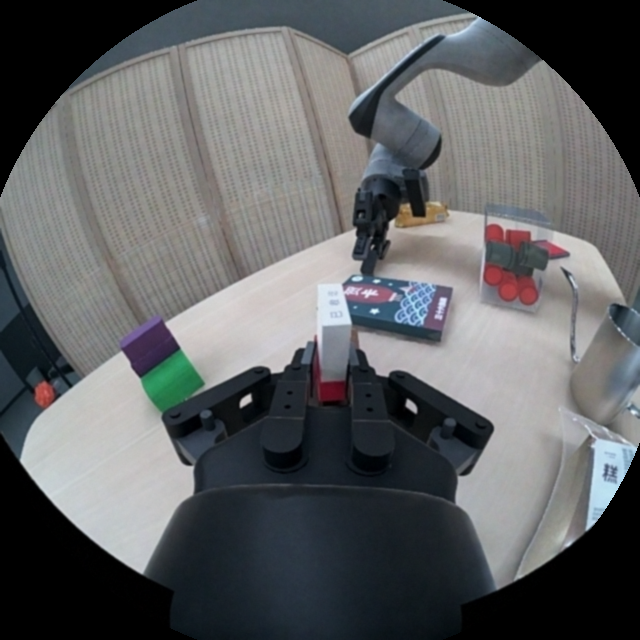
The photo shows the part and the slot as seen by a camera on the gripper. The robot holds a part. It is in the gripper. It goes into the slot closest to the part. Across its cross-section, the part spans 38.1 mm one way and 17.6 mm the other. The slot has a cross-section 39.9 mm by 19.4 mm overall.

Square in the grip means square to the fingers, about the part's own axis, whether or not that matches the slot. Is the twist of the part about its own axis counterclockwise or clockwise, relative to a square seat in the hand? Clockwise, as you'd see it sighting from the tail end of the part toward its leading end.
counterclockwise

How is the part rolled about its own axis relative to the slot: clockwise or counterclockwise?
counterclockwise

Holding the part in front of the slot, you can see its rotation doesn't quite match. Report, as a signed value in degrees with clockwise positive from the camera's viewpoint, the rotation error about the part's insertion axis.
-6 degrees

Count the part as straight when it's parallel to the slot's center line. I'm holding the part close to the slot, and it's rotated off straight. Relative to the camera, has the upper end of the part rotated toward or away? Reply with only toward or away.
toward

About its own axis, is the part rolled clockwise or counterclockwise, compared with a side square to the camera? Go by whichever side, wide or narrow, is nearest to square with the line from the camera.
counterclockwise

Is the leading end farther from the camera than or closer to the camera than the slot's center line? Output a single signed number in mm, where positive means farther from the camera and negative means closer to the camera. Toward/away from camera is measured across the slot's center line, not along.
+0.6

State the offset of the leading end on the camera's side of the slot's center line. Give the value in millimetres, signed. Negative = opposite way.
-0.6

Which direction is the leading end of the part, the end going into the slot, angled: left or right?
left

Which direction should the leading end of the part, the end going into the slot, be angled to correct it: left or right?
right
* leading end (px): [329, 376]
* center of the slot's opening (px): [333, 383]
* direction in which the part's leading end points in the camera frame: [0.01, 0.74, 0.67]
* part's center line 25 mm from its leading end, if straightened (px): [323, 350]
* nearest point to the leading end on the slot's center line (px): [331, 376]
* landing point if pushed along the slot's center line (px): [331, 382]
